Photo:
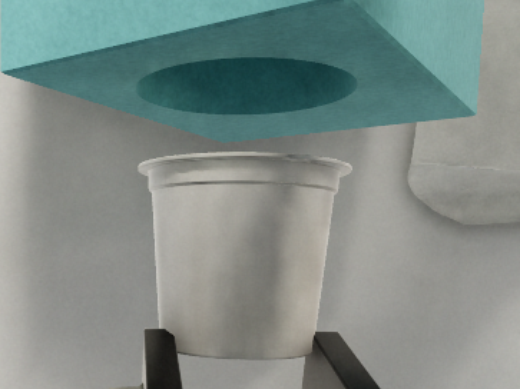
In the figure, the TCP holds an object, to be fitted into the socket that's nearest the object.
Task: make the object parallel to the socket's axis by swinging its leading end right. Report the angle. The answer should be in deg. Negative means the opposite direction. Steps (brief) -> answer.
Leading end at [242, 168]
30 mm back along its center line: [237, 293]
If it were straight, that would be at [238, 293]
The difference has a component of 0.7 px left
At about 4.12 px/mm, that's 0.7 / 4.12 = 0.2 mm
Its rear end leans asin(0.2 / 30) = 0° that way
=> 0
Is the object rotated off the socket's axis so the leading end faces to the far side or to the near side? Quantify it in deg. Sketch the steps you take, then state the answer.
If it were straight, the object would be seen about 82° from end-on
It's seen about 82° from end-on
Its rear end leans 82 - 82 = 0°
=> 0°
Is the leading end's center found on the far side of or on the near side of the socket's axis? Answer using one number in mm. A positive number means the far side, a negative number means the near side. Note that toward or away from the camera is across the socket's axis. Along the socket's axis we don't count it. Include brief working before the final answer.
Leading end at [242, 168], socket at [243, 90]
Gap along the axis ≈ 19.9 mm
Pushed straight in, it lands at [245, 83]
Its miss has a component of 7.4 px to the near side
Scale that way ≈ 1.08 px/mm
Offset = 7.4 / 1.08 = 6.9 mm
=> -6.9
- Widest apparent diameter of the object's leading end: 213 px
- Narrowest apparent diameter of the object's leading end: 29 px
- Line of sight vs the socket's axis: 76°
